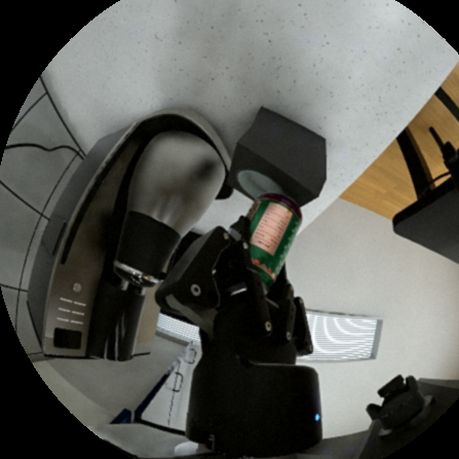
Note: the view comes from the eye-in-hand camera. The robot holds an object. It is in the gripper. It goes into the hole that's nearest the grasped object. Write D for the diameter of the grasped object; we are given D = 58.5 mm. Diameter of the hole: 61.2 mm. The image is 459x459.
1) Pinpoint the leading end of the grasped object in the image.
(279, 208)
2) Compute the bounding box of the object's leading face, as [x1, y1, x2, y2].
[258, 190, 301, 223]
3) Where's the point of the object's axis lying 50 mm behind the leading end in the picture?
(261, 244)
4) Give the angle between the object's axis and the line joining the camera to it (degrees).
52°
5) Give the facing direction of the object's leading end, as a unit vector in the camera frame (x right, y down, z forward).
[0.42, -0.75, 0.51]
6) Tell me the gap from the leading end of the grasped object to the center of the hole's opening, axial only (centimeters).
1.02 cm
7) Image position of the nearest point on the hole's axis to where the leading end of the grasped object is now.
(255, 195)
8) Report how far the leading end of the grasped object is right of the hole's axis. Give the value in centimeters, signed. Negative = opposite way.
3.07
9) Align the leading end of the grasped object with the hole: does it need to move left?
Yes
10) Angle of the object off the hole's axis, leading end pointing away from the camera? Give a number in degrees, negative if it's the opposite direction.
14
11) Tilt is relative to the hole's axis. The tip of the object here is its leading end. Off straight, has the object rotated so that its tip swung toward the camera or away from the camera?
Away from the camera
